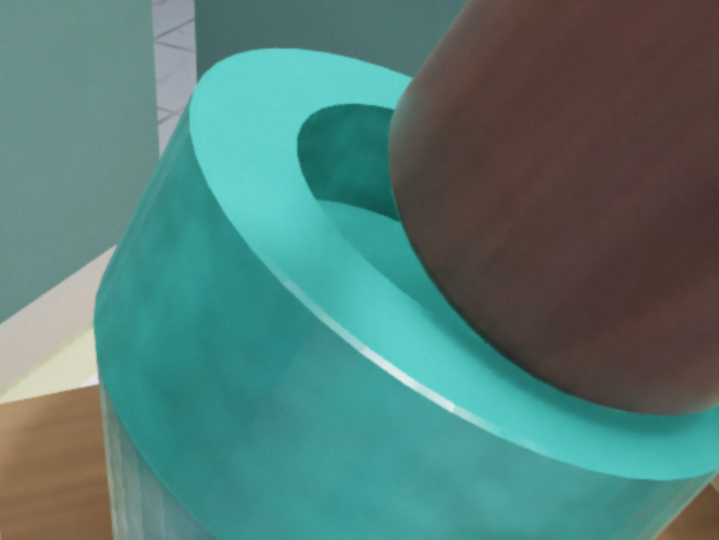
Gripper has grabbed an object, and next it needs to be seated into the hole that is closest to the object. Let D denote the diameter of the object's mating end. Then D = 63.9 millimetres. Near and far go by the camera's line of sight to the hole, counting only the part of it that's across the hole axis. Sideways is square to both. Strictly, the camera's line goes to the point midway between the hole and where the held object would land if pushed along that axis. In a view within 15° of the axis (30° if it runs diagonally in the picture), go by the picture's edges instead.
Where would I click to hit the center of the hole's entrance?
[478, 225]
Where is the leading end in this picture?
[570, 229]
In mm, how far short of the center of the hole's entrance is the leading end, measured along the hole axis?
10 mm
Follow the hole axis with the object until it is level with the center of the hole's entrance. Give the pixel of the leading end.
[532, 280]
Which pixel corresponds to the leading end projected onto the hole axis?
[514, 175]
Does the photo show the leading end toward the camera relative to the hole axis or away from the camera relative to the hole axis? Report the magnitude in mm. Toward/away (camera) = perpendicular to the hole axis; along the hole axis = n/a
Toward, 5 mm
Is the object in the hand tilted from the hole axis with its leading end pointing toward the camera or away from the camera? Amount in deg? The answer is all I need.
Away, 16.1°
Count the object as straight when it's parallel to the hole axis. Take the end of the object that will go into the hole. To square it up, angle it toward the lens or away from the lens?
Toward the lens
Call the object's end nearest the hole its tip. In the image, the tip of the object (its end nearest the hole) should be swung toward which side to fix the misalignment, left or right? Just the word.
right
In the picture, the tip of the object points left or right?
left
